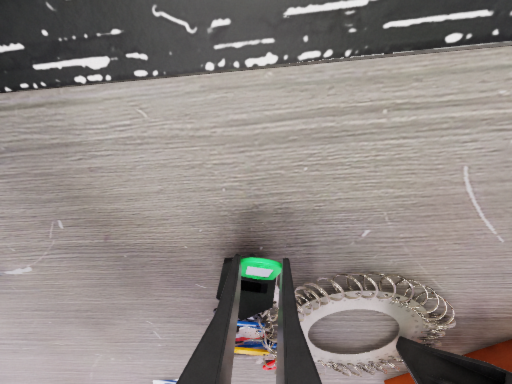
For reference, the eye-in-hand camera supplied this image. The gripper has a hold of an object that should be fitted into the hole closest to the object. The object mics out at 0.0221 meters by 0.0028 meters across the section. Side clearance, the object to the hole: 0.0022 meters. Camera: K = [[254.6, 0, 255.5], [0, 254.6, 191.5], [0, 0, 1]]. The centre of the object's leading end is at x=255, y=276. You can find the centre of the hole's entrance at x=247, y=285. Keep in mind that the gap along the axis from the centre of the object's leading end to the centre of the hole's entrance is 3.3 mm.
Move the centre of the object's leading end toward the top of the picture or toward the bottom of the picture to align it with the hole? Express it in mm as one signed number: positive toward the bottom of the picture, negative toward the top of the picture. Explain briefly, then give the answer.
Leading end at x=255, y=276, hole at x=247, y=285
Gap along the axis ≈ 3.3 mm
Pushed straight in, it lands at x=255, y=277
Its miss has a component of 8.4 px toward the top of the picture
Scale that way ≈ 1.63 px/mm
Offset = 8.4 / 1.63 = 5.2 mm
=> 5.2
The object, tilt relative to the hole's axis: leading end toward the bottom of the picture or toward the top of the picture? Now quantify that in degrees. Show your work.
Leading end at x=255, y=276
30 mm back along its center line: x=259, y=268
If it were straight, that would be at x=262, y=275
The difference has a component of 6.8 px toward the top of the picture
At about 1.95 px/mm, that's 6.8 / 1.95 = 3.5 mm
Its rear end leans asin(3.5 / 30) = 7° that way, so its leading end points toward the bottom of the picture
=> 7° down
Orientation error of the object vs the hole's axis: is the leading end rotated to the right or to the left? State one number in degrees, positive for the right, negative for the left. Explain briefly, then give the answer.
Leading end at x=255, y=276
30 mm back along its center line: x=259, y=268
If it were straight, that would be at x=262, y=275
The difference has a component of 2.5 px to the left
At about 1.84 px/mm, that's 2.5 / 1.84 = 1.4 mm
Its rear end leans asin(1.4 / 30) = 3° that way, so its leading end points to the right
=> 3
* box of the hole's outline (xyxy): [227, 276, 267, 293]
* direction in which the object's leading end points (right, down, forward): [-0.08, 0.45, 0.89]
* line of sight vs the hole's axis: 5°
